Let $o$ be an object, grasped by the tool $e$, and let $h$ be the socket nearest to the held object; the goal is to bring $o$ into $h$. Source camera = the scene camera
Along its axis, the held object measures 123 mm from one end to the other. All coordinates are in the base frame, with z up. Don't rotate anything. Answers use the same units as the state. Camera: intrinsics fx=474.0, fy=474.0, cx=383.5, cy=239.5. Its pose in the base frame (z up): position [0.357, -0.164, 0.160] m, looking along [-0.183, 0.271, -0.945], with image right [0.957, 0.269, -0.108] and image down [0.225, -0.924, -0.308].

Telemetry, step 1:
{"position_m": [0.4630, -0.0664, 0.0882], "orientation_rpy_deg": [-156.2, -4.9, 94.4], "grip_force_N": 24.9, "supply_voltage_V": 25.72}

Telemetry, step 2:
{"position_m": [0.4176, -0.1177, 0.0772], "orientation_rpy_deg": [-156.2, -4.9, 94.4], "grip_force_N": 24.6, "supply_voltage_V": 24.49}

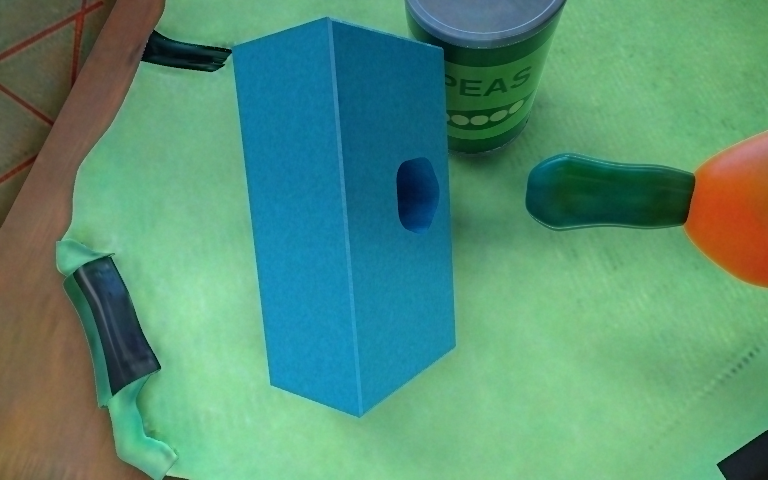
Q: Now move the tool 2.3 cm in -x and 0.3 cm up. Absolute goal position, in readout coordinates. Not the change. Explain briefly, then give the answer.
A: Now at [0.4176, -0.1177, 0.0772]
Move by [-0.0230, 0.0000, 0.0030]
x: 0.4176 - 0.0230 = 0.3946
y: -0.1177 + 0.0000 = -0.1177
z: 0.0772 + 0.0030 = 0.0802
So: [0.3946, -0.1177, 0.0802]

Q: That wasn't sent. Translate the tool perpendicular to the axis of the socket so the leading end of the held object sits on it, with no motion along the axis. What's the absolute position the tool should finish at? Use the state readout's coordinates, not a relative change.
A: [0.4147, -0.1219, 0.0826]

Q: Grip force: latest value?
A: 24.6 N
